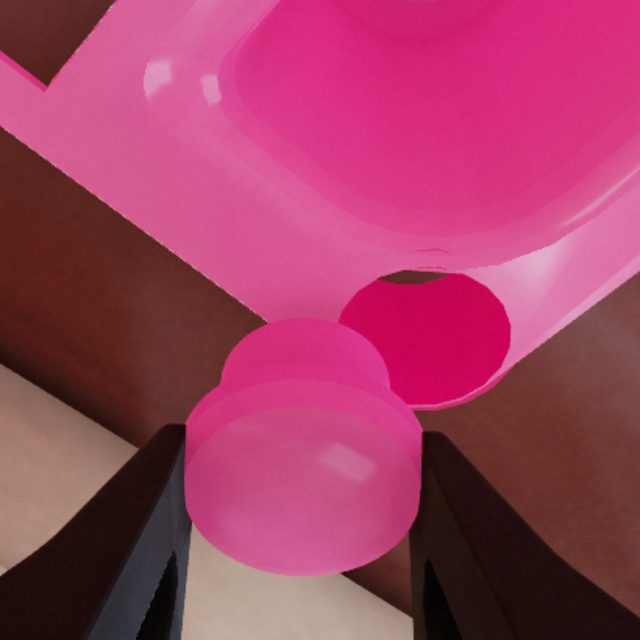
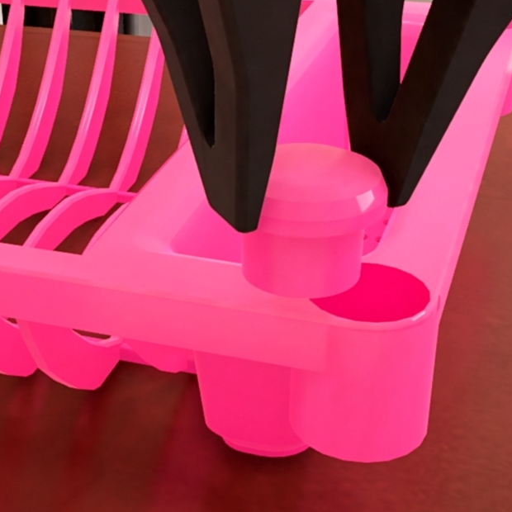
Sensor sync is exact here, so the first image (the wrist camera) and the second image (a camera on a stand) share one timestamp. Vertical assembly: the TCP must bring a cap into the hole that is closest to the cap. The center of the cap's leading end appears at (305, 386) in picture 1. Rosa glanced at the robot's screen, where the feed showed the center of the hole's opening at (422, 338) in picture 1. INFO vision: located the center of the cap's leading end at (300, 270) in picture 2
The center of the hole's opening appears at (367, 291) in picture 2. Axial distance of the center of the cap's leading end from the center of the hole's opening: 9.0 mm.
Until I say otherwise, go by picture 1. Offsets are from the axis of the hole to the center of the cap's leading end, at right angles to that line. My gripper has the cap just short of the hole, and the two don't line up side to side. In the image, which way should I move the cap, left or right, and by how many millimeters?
Right, 15.9 mm
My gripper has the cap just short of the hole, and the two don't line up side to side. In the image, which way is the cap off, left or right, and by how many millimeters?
Left, 15.9 mm
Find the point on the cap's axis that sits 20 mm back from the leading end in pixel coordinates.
(301, 497)
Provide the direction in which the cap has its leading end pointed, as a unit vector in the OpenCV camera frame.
[0.02, -0.56, 0.83]
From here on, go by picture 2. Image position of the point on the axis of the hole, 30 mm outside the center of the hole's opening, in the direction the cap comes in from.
(377, 150)
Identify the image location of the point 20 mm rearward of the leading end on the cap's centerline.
(305, 171)
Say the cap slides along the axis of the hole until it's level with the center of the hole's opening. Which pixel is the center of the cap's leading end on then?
(298, 311)
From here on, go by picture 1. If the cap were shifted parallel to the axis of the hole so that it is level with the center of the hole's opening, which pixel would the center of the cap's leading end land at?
(307, 344)
